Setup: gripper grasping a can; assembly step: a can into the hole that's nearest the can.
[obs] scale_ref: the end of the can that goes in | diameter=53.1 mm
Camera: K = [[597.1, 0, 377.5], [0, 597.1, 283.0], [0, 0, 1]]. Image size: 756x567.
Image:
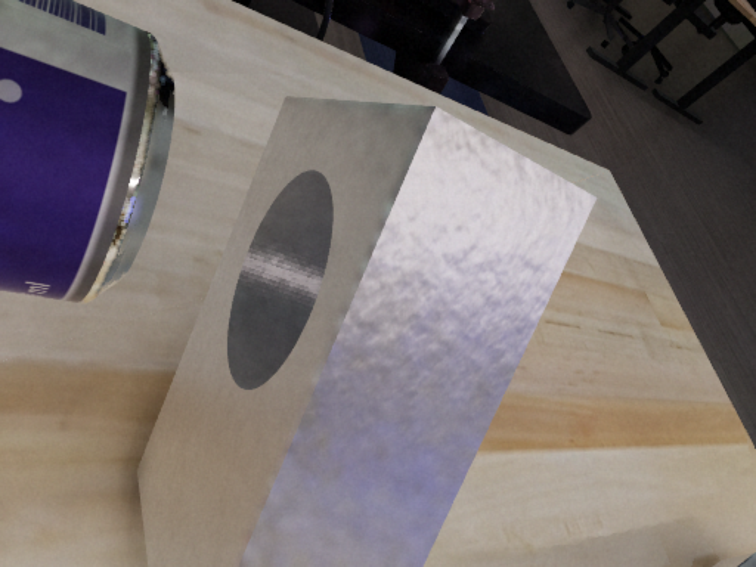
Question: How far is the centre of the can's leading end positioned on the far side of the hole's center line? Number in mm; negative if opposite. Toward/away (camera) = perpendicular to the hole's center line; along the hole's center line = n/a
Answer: -6.4
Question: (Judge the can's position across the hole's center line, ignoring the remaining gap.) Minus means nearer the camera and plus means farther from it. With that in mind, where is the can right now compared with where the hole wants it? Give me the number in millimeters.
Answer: -6.4 mm
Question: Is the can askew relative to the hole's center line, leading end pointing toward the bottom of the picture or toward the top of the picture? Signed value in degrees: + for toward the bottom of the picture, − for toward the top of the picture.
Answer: -5
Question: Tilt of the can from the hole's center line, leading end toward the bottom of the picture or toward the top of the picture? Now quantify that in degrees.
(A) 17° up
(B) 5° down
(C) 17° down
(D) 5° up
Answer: D
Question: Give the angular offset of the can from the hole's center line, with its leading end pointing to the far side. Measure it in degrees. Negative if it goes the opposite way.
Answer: 5
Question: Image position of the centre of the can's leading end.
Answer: (137, 176)
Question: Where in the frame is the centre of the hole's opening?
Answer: (274, 277)
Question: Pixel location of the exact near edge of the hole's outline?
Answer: (317, 296)
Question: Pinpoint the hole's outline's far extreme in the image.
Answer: (243, 262)
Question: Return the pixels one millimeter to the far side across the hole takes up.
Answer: 1.5
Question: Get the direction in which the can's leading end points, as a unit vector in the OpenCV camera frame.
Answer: [0.80, 0.19, 0.56]
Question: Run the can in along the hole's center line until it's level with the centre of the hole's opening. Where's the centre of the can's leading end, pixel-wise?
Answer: (298, 236)
